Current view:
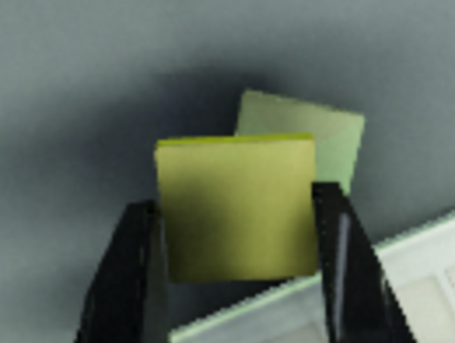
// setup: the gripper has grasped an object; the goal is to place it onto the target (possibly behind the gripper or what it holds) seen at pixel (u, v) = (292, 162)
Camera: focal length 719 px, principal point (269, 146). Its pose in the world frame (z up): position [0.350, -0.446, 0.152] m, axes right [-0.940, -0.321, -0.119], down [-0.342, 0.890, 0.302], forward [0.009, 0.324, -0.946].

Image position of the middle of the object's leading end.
(239, 206)
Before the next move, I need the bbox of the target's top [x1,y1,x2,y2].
[223, 91, 366, 230]
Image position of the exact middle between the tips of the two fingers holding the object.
(238, 194)
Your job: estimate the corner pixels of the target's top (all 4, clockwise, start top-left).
(242, 91), (366, 116), (340, 230), (223, 205)
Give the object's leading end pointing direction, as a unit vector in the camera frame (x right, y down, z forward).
[-0.02, -0.38, 0.92]
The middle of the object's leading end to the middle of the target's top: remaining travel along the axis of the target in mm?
32 mm
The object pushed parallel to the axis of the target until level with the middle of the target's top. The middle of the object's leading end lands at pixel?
(263, 149)
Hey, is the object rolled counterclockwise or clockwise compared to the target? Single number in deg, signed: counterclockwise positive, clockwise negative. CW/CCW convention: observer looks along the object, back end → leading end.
12
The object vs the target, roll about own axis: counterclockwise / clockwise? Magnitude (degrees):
counterclockwise, 12°
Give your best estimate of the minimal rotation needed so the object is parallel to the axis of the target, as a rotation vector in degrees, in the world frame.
[2, 9, 0]
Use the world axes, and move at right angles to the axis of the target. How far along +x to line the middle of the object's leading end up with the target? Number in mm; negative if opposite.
-7
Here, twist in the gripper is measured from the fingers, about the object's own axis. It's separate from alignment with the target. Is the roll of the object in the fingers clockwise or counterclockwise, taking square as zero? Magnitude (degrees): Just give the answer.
clockwise, 2°
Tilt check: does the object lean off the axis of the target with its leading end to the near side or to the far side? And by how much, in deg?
near side, 2°
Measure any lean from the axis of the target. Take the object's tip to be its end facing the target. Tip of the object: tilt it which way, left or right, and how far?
9° to the right
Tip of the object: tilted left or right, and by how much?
Left by 9°
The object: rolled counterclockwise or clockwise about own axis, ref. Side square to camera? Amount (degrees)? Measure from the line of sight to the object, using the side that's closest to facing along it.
counterclockwise, 5°
